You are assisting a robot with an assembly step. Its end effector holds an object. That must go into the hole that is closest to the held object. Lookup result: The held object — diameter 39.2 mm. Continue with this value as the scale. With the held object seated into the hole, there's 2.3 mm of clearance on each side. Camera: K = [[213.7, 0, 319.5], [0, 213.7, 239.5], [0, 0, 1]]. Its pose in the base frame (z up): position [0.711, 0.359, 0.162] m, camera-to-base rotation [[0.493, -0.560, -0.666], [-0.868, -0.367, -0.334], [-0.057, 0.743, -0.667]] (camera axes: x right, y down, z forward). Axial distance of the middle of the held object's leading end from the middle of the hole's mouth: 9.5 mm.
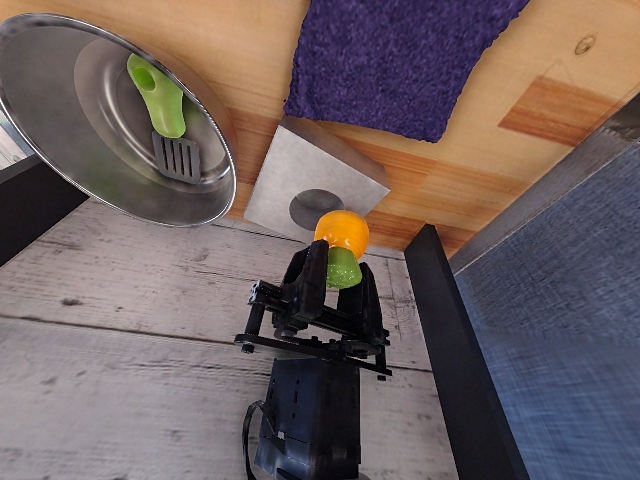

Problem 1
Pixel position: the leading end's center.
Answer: (342, 225)
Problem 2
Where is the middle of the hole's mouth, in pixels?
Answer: (316, 212)
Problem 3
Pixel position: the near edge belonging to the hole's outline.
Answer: (316, 188)
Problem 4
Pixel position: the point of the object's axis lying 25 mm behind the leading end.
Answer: (339, 252)
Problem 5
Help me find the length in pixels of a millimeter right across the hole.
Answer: 1.3
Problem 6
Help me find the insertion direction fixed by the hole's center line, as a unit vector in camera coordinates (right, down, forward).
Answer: [0.06, -0.74, 0.67]
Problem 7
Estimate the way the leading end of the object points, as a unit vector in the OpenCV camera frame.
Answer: [0.13, -0.80, 0.59]
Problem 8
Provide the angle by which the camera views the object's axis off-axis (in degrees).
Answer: 49
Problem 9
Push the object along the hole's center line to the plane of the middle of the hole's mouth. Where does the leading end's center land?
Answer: (342, 217)
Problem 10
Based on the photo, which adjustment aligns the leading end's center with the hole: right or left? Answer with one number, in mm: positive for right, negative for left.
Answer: -20.2
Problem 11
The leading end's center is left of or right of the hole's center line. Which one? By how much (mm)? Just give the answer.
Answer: 20.2 mm right
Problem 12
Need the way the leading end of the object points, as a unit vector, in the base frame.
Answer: [0.12, -0.02, -0.99]
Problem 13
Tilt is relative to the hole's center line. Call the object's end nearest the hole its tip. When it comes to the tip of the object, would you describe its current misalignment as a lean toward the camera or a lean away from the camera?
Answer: Toward
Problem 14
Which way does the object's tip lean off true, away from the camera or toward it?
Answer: Toward
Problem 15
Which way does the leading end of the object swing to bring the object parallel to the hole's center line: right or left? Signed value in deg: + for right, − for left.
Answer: -4
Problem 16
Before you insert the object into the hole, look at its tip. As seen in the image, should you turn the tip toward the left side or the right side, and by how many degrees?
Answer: The left side, 4 degrees
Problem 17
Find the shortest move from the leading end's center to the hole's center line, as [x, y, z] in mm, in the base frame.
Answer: [-6.4, 19.6, 0.0]
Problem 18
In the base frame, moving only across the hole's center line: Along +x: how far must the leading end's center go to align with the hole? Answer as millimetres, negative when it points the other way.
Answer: -6.4
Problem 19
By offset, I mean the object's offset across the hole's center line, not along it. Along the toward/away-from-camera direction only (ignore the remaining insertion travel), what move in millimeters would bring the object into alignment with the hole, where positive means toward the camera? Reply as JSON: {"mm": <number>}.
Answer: {"mm": 4.1}
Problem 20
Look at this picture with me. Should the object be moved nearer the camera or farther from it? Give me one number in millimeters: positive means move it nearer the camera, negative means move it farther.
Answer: +4.1 mm
